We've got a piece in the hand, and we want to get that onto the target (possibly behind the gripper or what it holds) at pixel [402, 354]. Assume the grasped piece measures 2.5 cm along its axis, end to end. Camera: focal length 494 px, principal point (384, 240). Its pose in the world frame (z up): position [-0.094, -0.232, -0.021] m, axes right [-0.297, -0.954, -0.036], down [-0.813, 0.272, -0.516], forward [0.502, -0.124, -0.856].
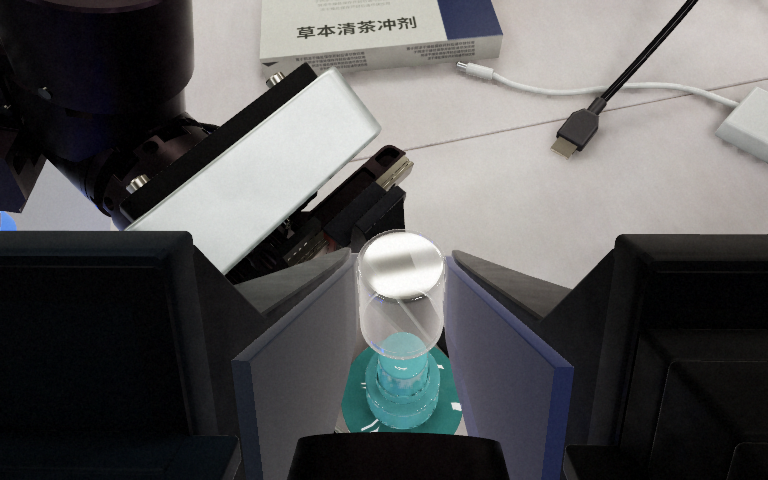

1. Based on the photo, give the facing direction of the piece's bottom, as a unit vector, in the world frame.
[-0.11, 0.04, -0.99]

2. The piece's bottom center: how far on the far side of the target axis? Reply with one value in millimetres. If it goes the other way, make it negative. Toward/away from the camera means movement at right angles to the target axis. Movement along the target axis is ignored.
-0.1

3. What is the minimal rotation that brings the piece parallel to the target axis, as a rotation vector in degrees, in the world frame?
[-2, -6, 0]

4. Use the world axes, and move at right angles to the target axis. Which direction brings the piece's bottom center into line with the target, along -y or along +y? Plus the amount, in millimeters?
0.3 mm -y

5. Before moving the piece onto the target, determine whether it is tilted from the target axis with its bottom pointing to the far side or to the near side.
near side

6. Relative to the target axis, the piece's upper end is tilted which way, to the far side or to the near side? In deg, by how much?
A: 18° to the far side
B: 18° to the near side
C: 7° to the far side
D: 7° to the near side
C

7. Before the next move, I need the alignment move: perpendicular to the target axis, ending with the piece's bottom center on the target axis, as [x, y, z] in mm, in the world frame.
[0.0, -0.3, 0.0]
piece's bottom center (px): (401, 321)
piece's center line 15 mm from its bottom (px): (401, 289)
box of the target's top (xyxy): [378, 331, 427, 379]
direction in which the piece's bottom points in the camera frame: [0.03, 0.61, 0.79]
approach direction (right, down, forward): [0.04, 0.52, 0.86]
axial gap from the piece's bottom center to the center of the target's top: 26.6 mm
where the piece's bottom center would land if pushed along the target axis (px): (402, 354)
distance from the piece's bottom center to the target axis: 0.3 mm
